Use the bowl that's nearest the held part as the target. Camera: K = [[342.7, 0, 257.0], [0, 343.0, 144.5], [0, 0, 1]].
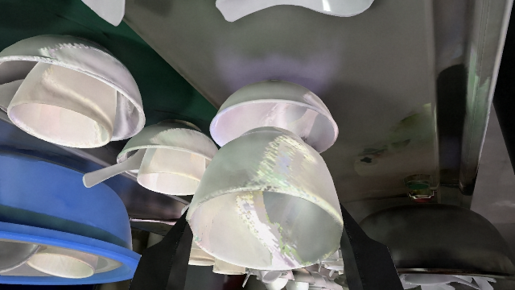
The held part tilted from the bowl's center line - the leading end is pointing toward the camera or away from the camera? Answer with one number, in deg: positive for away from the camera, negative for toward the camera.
18
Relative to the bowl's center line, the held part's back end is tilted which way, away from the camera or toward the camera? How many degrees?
toward, 18 deg
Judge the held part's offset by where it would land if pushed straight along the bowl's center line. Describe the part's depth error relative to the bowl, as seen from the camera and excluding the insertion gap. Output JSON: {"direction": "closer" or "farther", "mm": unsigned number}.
{"direction": "closer", "mm": 40.5}
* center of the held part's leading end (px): (270, 153)
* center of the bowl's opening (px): (273, 136)
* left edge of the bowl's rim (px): (213, 134)
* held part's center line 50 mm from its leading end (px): (263, 236)
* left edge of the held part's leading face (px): (232, 151)
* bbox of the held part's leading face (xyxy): [232, 125, 309, 178]
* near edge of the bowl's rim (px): (274, 103)
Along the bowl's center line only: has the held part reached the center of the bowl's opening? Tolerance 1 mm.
no
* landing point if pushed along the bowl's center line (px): (272, 104)
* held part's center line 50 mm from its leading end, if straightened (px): (266, 247)
